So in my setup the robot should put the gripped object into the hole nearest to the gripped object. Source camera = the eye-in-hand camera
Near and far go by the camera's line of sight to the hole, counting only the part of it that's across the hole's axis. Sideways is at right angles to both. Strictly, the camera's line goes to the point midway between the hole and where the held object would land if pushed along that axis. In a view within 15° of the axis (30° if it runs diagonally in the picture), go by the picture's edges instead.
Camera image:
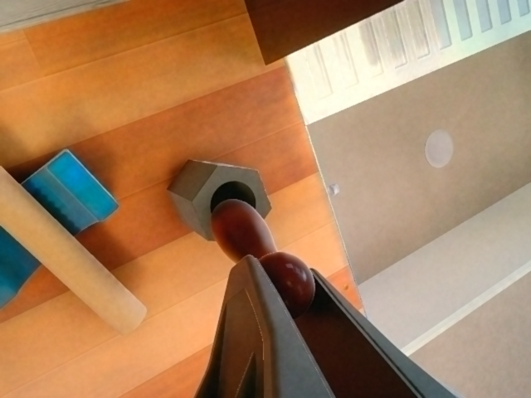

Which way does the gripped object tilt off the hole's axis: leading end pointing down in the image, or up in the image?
Up
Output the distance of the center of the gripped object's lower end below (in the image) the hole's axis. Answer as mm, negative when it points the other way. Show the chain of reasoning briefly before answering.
Leading end at (231, 219), hole at (233, 205)
Gap along the axis ≈ 3.8 mm
Pushed straight in, it lands at (227, 217)
Its miss has a component of 13.6 px down in the image
Scale that way ≈ 2.46 px/mm
Offset = 13.6 / 2.46 = 5.5 mm
Answer: +5.5
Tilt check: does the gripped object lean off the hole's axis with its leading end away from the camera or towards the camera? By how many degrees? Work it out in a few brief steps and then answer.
Leading end at (231, 219)
50 mm back along its center line: (266, 266)
If it were straight, that would be at (288, 247)
The difference has a component of 10.7 px towards the camera
At about 2.92 px/mm, that's 10.7 / 2.92 = 3.7 mm
Its back end leans asin(3.7 / 50) = 4° that way, so its leading end points away from the camera
Answer: 4° away
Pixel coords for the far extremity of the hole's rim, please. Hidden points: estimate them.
(253, 214)
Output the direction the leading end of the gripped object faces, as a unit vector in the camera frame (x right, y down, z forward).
[-0.28, -0.24, 0.93]
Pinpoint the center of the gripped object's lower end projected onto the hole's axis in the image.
(236, 206)
